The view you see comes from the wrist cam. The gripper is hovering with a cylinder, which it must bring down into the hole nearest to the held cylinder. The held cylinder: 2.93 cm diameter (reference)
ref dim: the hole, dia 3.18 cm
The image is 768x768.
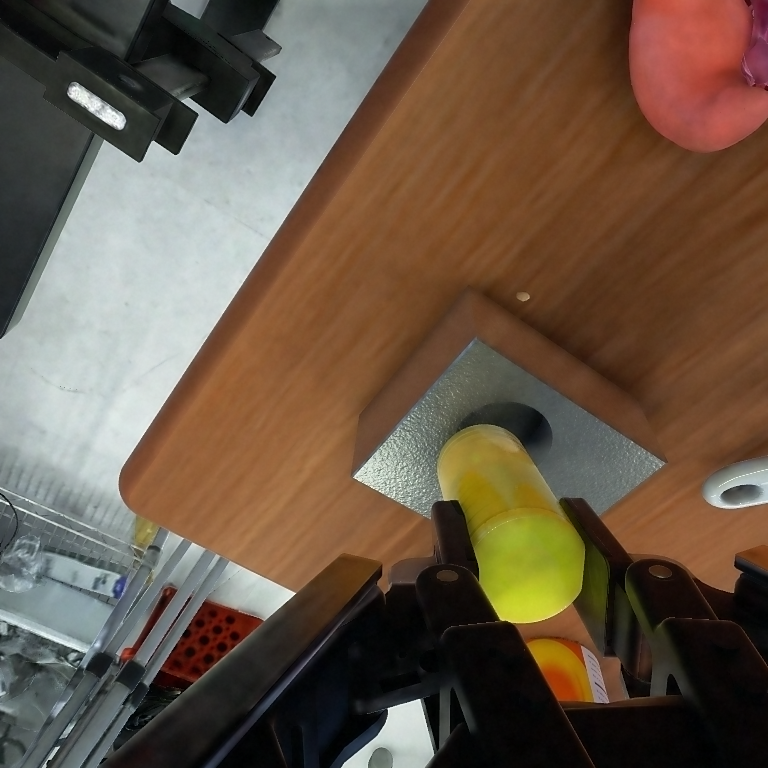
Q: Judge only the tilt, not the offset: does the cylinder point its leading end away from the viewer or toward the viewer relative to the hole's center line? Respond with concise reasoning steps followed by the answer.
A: If it were straight, the cylinder would be seen about 41° from end-on
It's seen about 26° from end-on
Its rear end leans 41 - 26 = 15° toward the viewer, so its leading end points away from the viewer
Answer: Away
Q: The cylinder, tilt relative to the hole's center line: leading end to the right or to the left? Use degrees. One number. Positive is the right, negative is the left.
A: -8
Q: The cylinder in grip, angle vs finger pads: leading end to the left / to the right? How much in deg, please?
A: Left, 1°
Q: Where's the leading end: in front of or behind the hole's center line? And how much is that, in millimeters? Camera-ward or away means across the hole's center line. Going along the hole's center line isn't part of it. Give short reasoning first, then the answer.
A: Leading end at [481, 466], hole at [502, 441]
Gap along the axis ≈ 5.2 mm
Pushed straight in, it lands at [480, 455]
Its miss has a component of 11.2 px away from the viewer
Scale that way ≈ 2.36 px/mm
Offset = 11.2 / 2.36 = 4.7 mm
Answer: Behind, 4.7 mm
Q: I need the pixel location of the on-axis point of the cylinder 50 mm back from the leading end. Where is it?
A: [517, 548]
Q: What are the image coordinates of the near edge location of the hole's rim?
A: [497, 402]
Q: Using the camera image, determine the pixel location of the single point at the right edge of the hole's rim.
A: [552, 435]
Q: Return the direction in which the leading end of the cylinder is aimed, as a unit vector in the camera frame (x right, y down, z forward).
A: [-0.03, -0.28, 0.96]
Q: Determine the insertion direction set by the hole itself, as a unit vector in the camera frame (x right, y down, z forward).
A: [0.05, -0.55, 0.83]
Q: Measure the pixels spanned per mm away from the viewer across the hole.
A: 2.4
